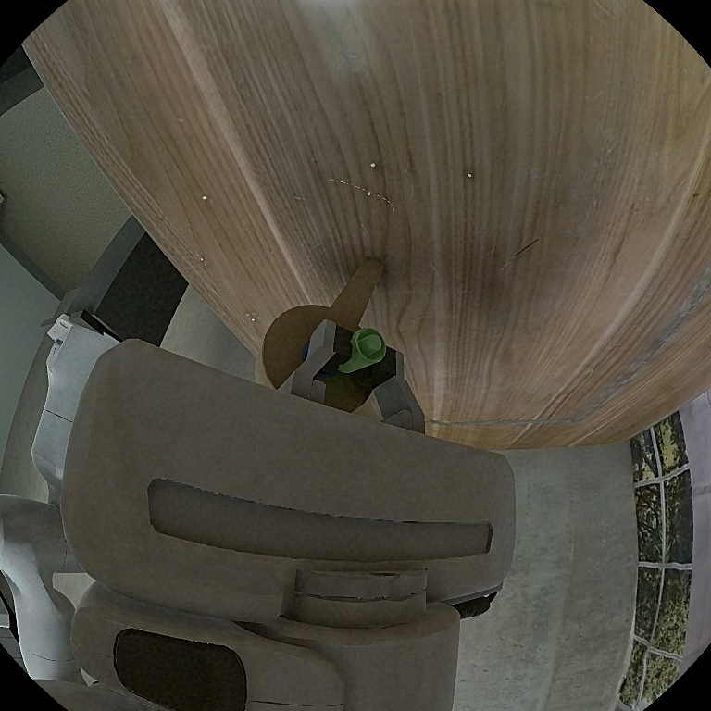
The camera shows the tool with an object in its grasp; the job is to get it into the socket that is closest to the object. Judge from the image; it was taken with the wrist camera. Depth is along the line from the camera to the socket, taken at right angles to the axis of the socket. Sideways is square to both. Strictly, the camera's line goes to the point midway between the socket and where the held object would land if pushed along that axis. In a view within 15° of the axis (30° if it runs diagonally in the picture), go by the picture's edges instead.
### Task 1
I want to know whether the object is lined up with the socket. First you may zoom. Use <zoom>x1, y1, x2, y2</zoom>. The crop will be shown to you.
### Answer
<zoom>240, 300, 370, 430</zoom>
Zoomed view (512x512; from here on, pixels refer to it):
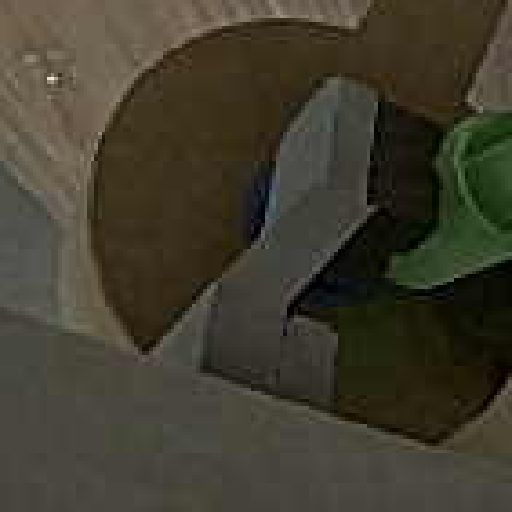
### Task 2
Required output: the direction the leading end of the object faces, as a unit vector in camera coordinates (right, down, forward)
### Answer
[-0.54, 0.29, 0.79]
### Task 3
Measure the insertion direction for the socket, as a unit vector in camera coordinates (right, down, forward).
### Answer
[-0.42, 0.39, 0.82]
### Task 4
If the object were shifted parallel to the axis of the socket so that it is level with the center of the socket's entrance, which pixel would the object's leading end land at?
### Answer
(393, 249)
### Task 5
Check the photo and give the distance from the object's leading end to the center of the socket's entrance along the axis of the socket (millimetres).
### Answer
6.3
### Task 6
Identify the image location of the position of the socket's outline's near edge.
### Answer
(281, 273)
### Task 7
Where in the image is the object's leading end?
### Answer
(411, 231)
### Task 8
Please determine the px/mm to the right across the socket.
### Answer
7.4
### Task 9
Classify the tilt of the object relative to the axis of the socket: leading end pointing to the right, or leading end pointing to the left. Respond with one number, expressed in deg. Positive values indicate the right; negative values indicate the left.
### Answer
-9.4
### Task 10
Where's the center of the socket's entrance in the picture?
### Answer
(327, 225)
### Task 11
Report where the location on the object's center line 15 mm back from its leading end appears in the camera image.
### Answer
(474, 197)
